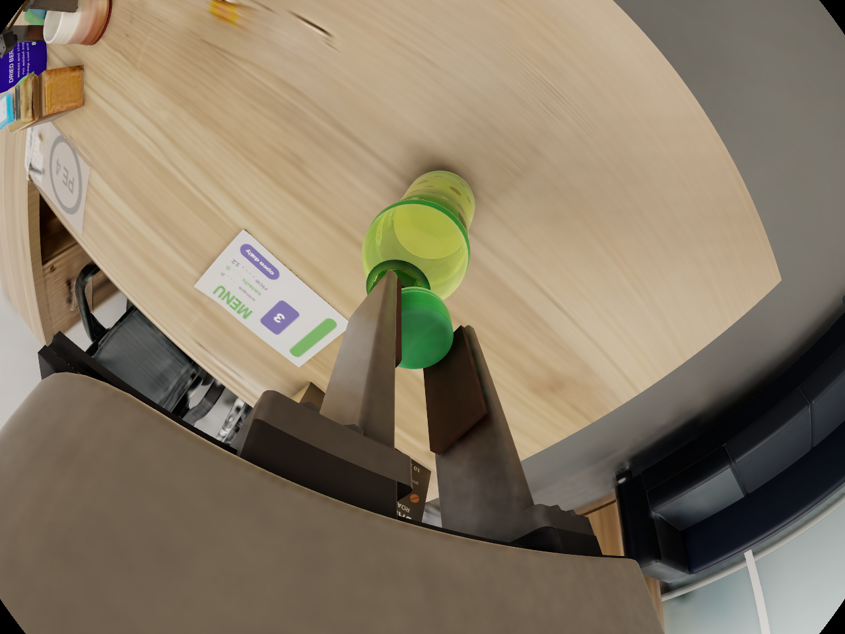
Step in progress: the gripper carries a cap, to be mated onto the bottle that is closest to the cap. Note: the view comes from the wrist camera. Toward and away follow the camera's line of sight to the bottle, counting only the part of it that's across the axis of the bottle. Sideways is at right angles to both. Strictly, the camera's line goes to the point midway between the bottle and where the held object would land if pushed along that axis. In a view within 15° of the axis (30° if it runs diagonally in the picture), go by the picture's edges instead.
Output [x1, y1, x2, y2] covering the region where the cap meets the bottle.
[340, 230, 550, 440]
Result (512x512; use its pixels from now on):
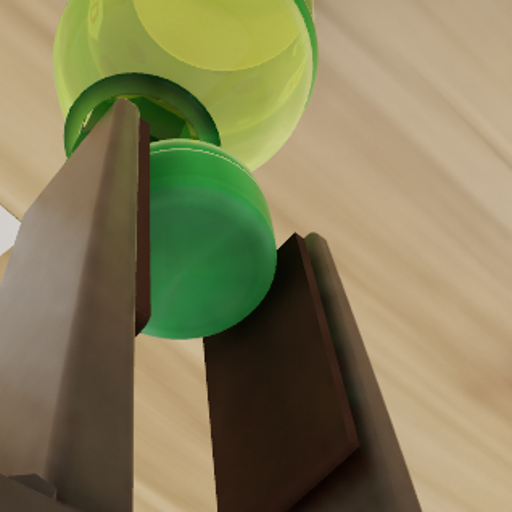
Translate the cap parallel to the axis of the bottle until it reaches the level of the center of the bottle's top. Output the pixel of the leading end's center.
(194, 170)
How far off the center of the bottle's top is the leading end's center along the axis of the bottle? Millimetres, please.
15.8 mm
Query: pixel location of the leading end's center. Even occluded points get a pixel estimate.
(177, 217)
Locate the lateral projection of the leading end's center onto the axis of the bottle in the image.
(102, 227)
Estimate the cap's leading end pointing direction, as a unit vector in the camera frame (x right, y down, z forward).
[-0.06, -0.53, 0.85]
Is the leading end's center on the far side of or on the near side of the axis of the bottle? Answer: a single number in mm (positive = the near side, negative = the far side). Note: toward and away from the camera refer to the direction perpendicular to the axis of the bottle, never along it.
7.9
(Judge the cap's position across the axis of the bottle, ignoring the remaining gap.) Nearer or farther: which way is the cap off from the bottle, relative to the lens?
Nearer
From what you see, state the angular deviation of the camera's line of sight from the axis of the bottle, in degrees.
33 degrees
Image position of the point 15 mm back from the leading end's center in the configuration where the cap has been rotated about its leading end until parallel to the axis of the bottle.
(159, 270)
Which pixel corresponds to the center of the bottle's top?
(124, 181)
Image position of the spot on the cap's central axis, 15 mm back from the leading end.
(182, 270)
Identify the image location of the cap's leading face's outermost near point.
(209, 142)
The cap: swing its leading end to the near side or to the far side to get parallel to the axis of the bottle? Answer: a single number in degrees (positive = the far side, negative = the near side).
-5
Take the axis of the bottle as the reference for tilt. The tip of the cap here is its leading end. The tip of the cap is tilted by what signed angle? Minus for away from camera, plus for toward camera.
-5°
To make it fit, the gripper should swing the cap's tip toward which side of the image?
Right
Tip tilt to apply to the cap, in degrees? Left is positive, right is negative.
-12°
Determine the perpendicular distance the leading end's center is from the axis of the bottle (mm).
13.6 mm
